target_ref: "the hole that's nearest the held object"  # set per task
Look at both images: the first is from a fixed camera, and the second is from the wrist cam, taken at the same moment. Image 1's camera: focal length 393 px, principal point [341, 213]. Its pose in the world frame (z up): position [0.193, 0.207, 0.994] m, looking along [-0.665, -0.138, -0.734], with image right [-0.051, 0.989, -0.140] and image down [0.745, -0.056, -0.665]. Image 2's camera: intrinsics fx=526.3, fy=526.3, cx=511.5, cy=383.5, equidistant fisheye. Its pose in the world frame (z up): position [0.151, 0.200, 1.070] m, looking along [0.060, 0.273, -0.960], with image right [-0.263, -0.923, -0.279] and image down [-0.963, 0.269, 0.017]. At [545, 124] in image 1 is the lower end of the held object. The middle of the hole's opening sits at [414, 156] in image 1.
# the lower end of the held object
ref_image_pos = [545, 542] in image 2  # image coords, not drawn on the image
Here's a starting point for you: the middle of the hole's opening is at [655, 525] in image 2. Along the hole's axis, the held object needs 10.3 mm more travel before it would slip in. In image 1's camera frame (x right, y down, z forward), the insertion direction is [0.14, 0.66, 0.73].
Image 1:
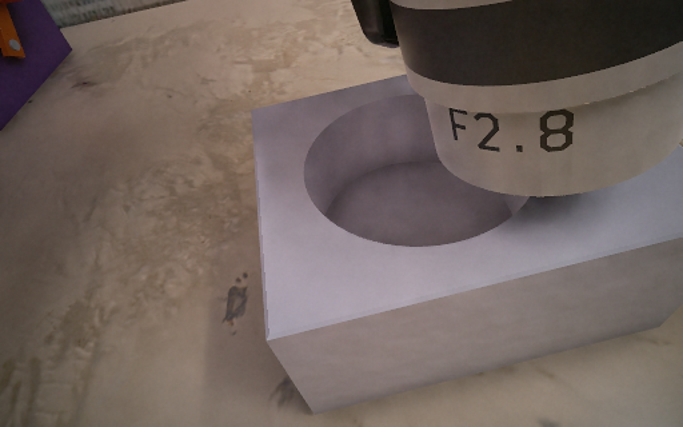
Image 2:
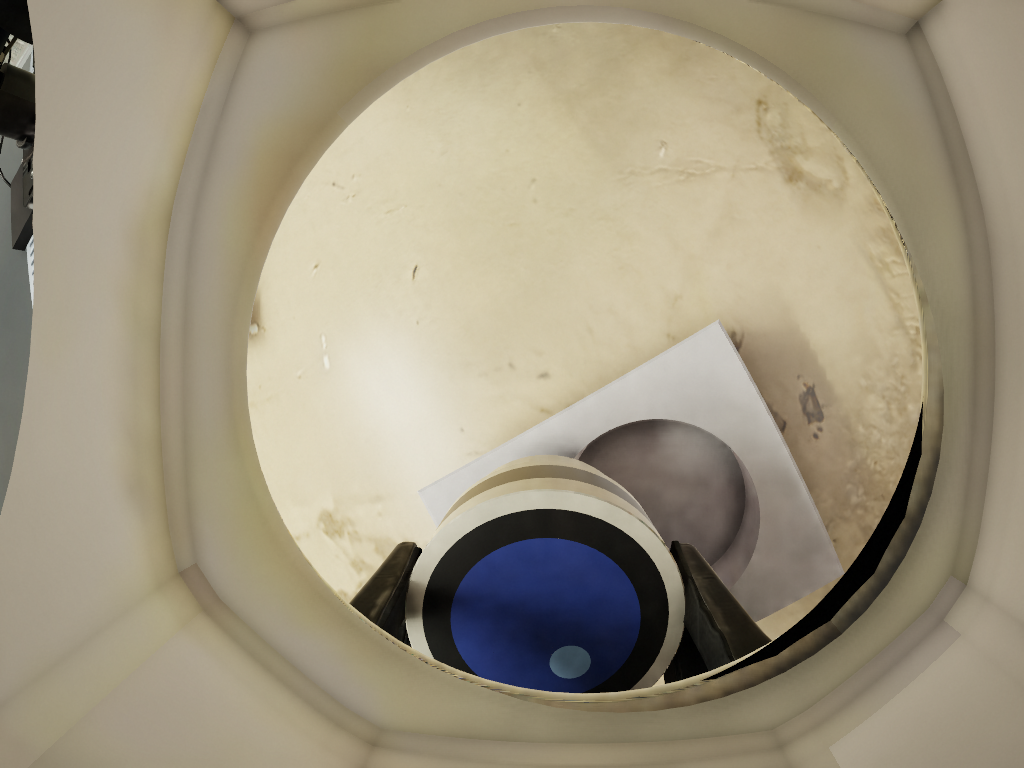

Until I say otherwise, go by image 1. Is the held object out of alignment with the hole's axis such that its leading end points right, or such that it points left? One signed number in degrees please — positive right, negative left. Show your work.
Leading end at [545, 124]
20 mm back along its center line: [544, 37]
If it were straight, that would be at [570, 36]
The difference has a component of 25.3 px left
At about 5.76 px/mm, that's 25.3 / 5.76 = 4.4 mm
Its back end leans asin(4.4 / 20) = 13° that way, so its leading end points right
So: 13

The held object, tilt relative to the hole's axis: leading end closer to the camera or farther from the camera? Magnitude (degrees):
Closer, 2°

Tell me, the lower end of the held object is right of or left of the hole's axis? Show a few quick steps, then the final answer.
Leading end at [545, 124], hole at [414, 156]
Gap along the axis ≈ 10.3 mm
Pushed straight in, it lands at [534, 159]
Its miss has a component of 119.8 px right
Scale that way ≈ 4.11 px/mm
Offset = 119.8 / 4.11 = 29.1 mm
So: Right
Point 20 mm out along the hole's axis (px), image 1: [414, 88]
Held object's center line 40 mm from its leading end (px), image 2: [545, 610]
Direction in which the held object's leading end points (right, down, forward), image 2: [0.06, -0.05, 1.00]
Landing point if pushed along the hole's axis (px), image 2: [553, 531]

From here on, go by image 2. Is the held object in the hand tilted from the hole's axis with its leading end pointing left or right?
Left

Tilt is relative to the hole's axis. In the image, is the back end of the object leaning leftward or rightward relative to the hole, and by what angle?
Rightward, 13°
